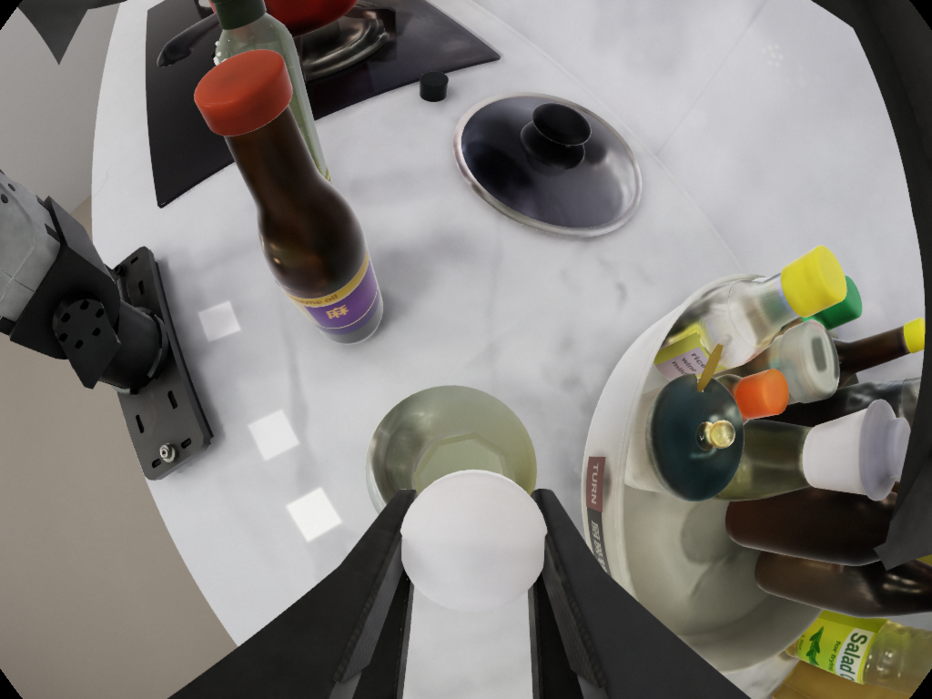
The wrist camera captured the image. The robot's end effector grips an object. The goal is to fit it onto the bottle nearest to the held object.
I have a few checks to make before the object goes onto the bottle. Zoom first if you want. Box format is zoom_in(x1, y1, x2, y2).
zoom_in(300, 300, 650, 650)
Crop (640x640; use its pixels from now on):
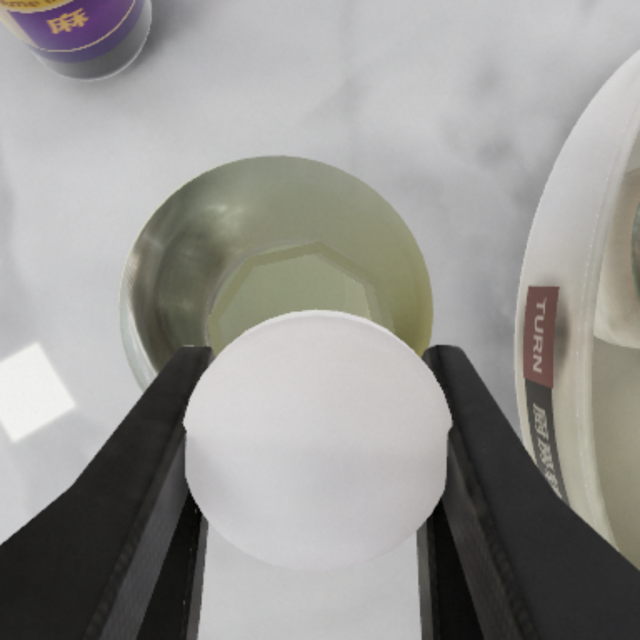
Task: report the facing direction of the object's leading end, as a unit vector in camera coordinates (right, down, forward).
[0.01, 0.24, 0.97]
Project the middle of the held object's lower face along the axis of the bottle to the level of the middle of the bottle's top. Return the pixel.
[313, 421]
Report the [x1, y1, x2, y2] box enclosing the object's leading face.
[196, 310, 437, 539]
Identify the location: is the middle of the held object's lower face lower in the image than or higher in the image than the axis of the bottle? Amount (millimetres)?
lower, 11.7 mm
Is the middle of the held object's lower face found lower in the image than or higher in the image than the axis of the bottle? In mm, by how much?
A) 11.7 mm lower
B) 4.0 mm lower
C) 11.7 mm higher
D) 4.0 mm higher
A
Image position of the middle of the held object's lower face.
[317, 429]
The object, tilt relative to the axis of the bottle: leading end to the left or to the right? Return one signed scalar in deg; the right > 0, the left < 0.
6
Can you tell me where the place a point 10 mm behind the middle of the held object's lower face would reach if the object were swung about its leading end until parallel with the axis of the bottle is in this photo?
[327, 447]
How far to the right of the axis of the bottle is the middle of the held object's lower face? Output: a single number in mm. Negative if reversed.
1.2
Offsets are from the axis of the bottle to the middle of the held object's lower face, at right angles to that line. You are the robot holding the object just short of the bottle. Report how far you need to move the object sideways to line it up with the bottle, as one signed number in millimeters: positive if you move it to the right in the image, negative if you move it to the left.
-1.2 mm
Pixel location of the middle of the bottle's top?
[303, 336]
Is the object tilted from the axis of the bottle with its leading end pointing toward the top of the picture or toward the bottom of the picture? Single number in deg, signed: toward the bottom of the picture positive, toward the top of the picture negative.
-1
